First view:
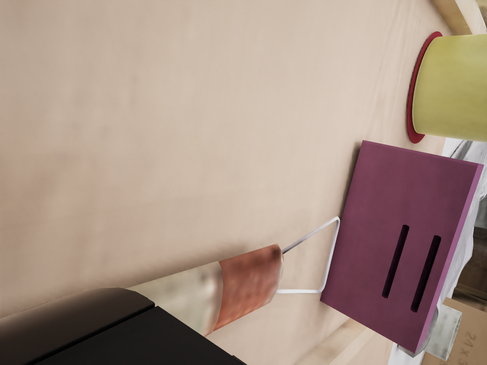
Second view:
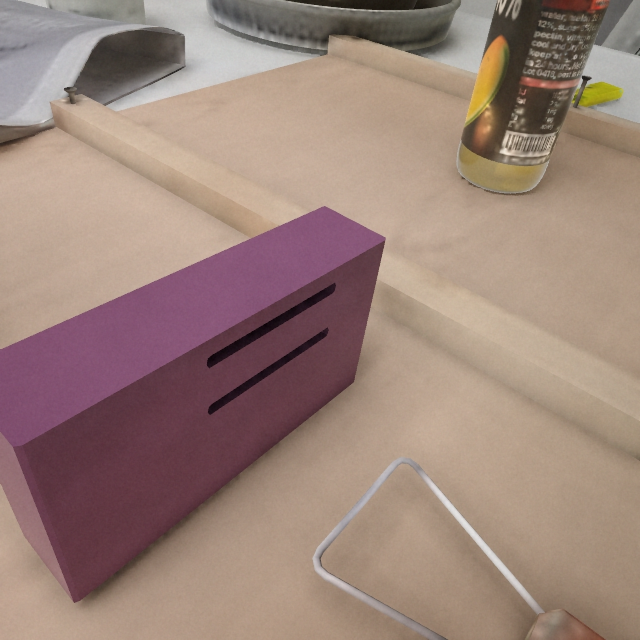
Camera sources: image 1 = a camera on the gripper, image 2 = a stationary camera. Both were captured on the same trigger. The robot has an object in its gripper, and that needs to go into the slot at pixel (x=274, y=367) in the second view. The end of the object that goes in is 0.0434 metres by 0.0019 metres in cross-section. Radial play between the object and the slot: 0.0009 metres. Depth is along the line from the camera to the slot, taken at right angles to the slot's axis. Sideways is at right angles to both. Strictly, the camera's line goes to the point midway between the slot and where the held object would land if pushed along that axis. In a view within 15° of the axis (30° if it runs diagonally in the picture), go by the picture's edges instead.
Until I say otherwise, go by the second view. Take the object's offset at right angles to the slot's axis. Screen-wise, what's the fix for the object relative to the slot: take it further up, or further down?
Take it further up on the screen.

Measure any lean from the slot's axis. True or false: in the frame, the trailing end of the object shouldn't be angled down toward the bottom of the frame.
False

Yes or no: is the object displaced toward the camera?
No

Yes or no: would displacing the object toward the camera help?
Yes

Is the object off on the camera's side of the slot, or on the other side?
the other side

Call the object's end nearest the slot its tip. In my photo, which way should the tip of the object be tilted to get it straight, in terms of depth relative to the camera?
Away from the camera

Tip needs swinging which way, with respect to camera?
Away from the camera.
